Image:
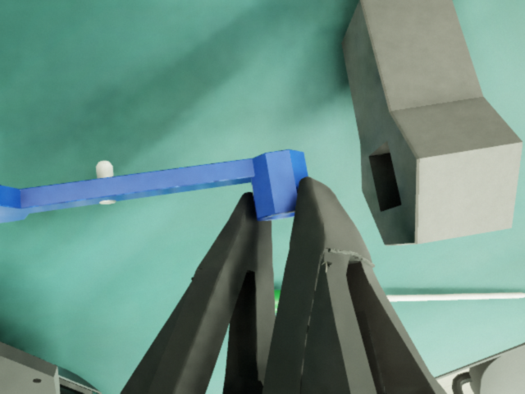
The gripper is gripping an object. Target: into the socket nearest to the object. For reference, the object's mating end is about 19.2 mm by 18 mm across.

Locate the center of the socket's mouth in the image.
[383, 178]

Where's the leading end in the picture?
[307, 182]

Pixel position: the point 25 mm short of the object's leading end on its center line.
[231, 194]

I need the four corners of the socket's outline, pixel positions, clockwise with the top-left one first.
[368, 156], [387, 140], [401, 204], [380, 211]

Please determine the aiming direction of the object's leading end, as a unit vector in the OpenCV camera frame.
[0.99, -0.15, 0.06]

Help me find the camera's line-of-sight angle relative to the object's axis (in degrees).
80 degrees

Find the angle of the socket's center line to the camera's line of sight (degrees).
69 degrees

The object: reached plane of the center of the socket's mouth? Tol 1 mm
No

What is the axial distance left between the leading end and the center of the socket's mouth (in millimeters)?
24.5 mm

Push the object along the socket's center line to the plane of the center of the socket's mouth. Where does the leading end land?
[380, 170]

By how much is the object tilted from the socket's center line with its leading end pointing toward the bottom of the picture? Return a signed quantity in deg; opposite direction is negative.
0

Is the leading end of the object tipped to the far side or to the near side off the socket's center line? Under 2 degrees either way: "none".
none

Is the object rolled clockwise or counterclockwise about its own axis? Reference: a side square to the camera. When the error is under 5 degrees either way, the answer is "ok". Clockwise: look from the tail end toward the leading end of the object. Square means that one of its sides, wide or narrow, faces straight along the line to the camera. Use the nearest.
Counterclockwise

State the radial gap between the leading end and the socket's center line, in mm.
3.4 mm
